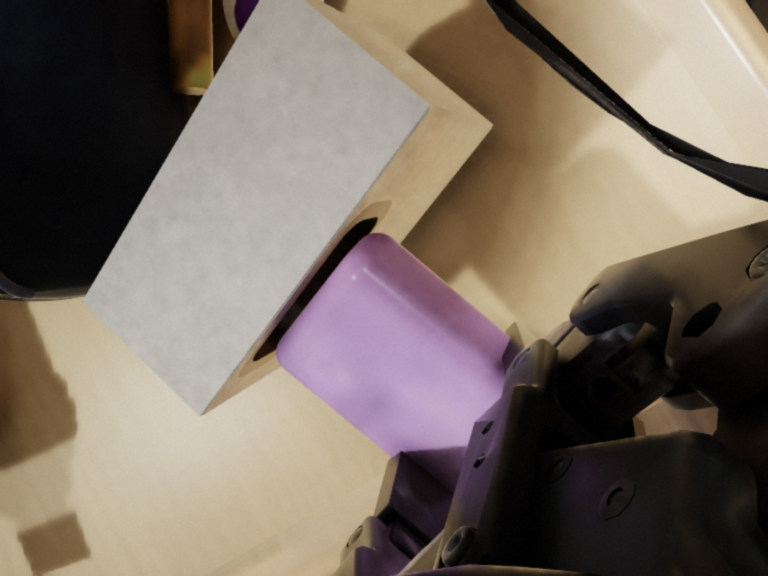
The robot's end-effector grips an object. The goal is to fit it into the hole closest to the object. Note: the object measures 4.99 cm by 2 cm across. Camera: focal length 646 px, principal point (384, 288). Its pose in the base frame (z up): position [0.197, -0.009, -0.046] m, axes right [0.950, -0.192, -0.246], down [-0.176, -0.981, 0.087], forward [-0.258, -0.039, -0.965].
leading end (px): (318, 292)
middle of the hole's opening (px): (315, 290)
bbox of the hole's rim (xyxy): [245, 215, 383, 367]
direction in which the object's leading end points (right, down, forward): [-0.77, -0.64, -0.04]
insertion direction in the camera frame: [-0.74, -0.66, 0.13]
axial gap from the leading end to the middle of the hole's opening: 3 mm
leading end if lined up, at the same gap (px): (322, 297)
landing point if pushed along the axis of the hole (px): (310, 285)
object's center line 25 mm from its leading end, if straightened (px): (388, 356)
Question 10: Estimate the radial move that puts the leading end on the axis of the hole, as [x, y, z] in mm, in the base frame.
[-2.3, -1.8, -8.6]
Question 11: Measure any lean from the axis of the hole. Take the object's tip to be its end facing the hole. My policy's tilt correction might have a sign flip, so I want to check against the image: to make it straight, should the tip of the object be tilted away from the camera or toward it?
The tip should be tilted away from the camera.
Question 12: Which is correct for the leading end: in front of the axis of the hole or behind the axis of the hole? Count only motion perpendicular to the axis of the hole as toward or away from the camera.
in front
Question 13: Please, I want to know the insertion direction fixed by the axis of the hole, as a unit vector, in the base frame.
[-0.62, 0.78, 0.00]
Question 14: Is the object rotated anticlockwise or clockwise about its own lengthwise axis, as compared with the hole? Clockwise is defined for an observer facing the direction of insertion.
anticlockwise
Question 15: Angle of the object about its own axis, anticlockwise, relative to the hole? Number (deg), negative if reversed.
20
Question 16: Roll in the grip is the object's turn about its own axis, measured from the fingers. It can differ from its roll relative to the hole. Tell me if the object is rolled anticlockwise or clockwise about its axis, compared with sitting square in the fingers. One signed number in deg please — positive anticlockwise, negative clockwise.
29
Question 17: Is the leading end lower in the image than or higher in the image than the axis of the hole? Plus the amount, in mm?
0 mm
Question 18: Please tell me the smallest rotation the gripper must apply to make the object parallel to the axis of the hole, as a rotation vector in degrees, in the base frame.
[-8, -6, 0]
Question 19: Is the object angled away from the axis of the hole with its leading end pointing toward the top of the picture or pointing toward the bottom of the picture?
down
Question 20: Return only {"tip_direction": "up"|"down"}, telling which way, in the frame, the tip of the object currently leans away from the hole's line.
{"tip_direction": "down"}
